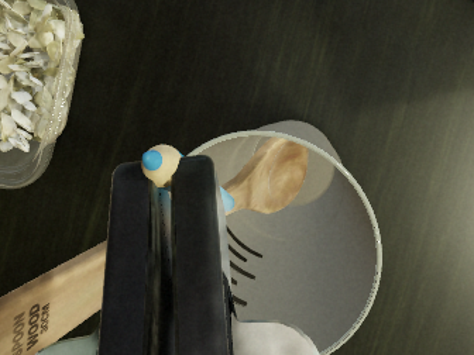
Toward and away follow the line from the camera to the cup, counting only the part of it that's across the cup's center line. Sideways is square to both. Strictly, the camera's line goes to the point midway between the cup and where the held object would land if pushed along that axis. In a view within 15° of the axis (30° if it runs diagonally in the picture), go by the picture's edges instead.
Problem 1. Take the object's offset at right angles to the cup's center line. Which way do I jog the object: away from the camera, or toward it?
away
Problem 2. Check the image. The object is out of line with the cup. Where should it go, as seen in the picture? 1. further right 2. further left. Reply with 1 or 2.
1
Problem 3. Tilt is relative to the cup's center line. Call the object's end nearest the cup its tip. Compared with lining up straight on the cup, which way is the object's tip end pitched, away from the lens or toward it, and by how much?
Away from the lens, 18°
